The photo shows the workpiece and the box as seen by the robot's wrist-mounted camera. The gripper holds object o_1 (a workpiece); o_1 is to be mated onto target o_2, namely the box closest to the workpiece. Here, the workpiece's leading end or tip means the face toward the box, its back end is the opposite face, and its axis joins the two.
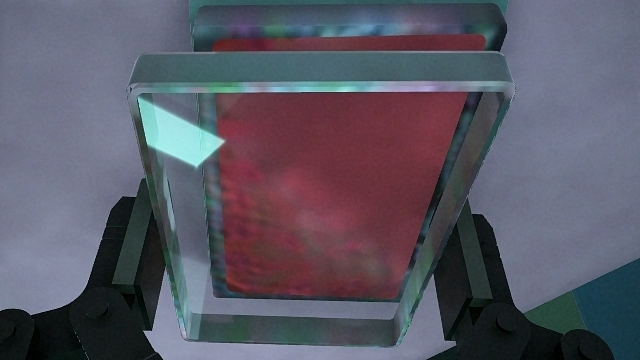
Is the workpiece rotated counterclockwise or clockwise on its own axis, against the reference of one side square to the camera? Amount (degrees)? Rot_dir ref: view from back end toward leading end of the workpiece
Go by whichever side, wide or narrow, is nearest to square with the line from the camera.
3° clockwise

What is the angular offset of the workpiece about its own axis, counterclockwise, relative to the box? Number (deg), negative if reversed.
0

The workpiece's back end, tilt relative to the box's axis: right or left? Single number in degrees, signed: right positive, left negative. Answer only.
-1

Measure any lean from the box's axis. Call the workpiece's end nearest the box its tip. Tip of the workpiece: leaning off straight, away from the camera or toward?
Toward

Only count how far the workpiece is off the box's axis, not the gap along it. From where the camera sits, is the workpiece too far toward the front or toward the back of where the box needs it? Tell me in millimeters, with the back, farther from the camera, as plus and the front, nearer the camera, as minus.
-1.3 mm

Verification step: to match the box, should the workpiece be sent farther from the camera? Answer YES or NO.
YES

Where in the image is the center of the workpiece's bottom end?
(302, 221)

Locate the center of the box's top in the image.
(325, 196)

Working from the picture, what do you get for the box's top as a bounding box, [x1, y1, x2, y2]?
[182, 9, 510, 304]

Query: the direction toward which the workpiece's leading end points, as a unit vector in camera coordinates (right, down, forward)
[-0.01, -0.77, 0.64]

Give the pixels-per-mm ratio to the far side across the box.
2.2

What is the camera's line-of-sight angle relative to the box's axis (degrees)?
48

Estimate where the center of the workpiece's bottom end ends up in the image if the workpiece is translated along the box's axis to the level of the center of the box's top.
(302, 193)

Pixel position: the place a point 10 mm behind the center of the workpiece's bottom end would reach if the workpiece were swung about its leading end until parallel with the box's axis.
(302, 248)
